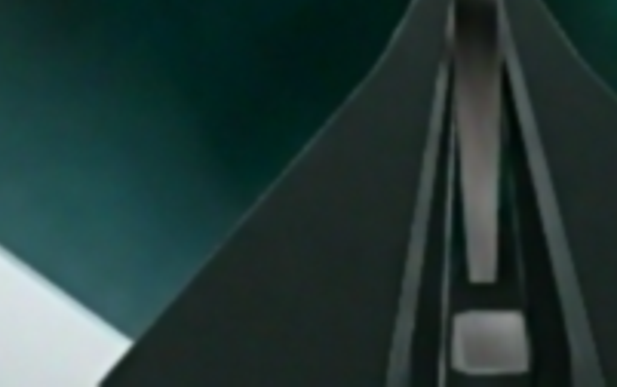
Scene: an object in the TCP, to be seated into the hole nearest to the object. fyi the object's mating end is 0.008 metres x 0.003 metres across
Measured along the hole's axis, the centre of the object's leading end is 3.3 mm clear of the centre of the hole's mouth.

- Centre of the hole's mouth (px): (493, 340)
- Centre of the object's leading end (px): (482, 278)
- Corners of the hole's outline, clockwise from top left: (459, 315), (528, 314), (531, 368), (456, 369)
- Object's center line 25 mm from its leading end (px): (479, 171)
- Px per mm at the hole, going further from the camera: 6.3
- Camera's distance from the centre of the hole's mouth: 15.4 cm
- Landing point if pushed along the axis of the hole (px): (483, 290)

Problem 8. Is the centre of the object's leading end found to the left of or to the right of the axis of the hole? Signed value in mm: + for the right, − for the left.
-0.9

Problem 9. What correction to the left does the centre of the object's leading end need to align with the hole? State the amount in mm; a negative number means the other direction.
-0.9

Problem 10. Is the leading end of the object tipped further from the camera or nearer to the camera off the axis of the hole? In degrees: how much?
Nearer, 5 deg

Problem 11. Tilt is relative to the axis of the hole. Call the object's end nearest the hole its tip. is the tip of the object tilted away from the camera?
no

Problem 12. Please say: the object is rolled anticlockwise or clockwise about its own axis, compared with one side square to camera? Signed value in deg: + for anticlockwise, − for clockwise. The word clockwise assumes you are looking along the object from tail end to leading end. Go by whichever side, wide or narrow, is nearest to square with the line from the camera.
0

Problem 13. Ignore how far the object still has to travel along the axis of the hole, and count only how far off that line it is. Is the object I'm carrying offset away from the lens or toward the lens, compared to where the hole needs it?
It's offset away from the lens.

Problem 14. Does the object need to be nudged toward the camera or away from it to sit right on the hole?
Toward it

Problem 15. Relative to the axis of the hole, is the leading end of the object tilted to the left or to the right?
Left

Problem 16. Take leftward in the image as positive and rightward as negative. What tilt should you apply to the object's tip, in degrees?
-4°
